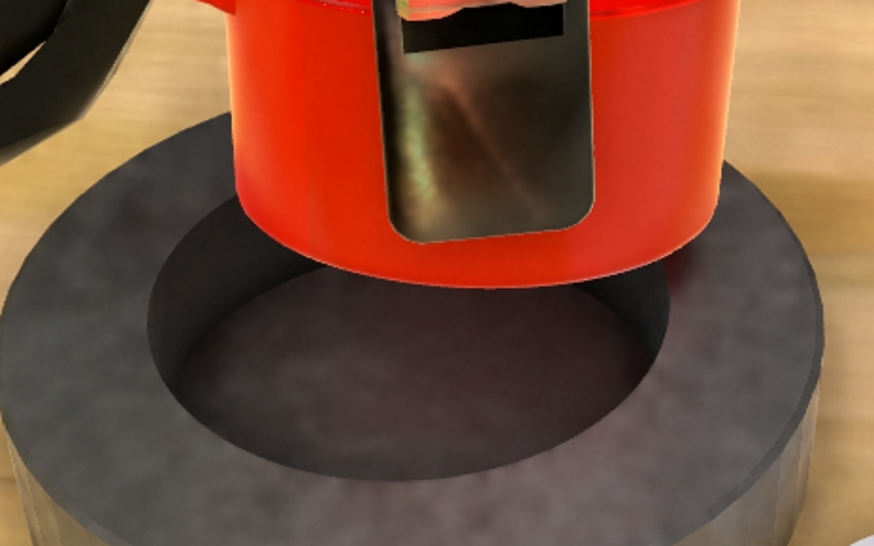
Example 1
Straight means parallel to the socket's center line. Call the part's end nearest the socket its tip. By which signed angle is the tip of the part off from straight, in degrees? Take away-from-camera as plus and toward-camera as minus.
-14°

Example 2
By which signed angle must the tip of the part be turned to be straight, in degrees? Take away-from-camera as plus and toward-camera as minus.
+14°

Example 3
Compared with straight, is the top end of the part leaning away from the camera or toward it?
Away

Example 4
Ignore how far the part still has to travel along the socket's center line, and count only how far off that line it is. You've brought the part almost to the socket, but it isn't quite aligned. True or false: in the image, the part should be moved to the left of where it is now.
True

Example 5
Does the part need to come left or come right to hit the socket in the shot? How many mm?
Left, 9.0 mm

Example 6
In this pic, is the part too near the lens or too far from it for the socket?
Too far

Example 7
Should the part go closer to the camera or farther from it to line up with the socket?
Closer

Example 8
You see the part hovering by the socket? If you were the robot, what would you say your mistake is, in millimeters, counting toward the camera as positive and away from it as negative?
-8.6 mm

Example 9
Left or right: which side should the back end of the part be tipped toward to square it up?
Left
